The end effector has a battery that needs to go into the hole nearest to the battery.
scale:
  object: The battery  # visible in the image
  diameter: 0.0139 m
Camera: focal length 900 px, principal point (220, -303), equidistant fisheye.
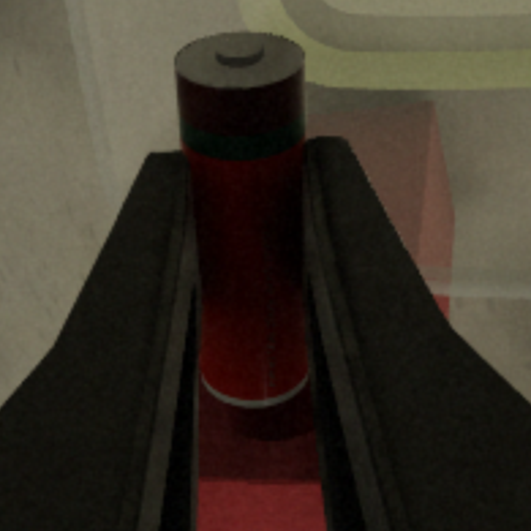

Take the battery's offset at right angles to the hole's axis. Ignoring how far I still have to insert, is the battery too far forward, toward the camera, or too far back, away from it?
It's too far forward.

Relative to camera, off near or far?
Near

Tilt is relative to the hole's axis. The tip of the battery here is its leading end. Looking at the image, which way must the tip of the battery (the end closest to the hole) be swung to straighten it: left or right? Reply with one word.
right

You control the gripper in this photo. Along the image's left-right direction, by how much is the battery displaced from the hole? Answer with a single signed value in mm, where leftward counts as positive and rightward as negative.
+2.2 mm

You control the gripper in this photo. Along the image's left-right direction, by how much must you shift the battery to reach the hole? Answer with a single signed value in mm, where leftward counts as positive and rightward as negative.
-2.2 mm

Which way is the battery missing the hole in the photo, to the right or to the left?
It's missing it to the left.

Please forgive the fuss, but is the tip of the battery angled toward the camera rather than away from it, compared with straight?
No
